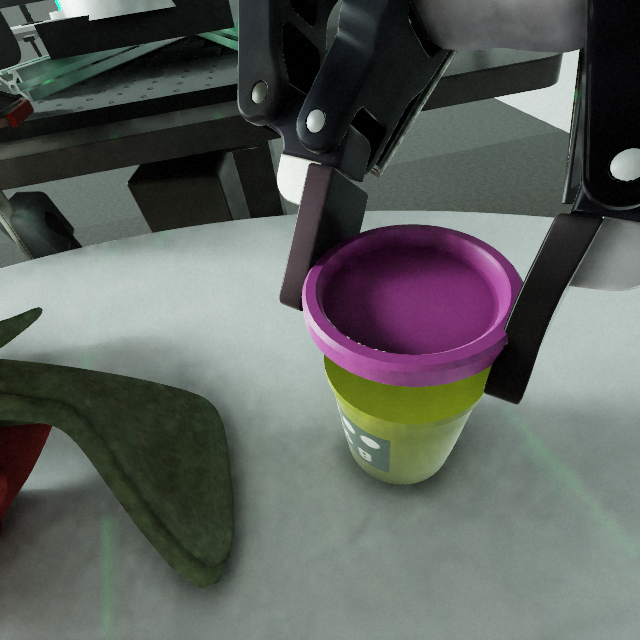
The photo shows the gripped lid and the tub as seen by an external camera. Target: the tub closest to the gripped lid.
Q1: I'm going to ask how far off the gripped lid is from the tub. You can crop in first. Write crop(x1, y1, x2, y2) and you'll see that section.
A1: crop(210, 210, 500, 500)
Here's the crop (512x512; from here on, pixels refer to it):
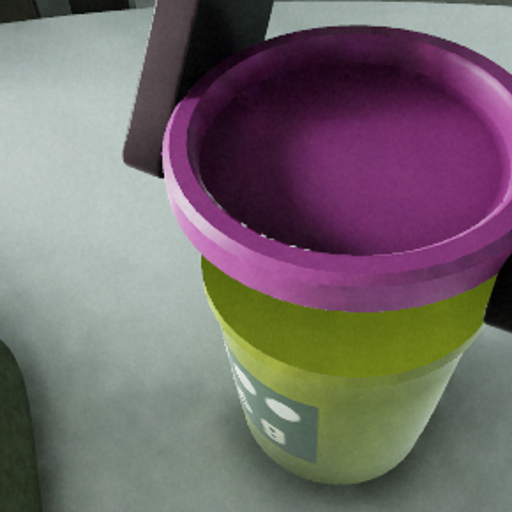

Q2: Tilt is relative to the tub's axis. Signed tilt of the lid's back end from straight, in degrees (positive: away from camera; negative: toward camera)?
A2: -2°

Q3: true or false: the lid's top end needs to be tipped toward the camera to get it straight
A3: false

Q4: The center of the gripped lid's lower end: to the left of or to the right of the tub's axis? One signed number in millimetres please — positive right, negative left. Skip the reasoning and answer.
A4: 0

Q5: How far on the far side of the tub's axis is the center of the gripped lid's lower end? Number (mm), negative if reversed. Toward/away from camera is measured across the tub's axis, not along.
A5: -2

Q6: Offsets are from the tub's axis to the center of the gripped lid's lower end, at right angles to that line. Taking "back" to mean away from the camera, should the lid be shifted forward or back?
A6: back
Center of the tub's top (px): (344, 248)
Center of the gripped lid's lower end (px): (347, 161)
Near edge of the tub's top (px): (340, 378)
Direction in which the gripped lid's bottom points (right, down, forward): [0.12, 0.70, 0.71]
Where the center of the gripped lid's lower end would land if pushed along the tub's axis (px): (343, 258)
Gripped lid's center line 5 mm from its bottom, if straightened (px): (348, 133)
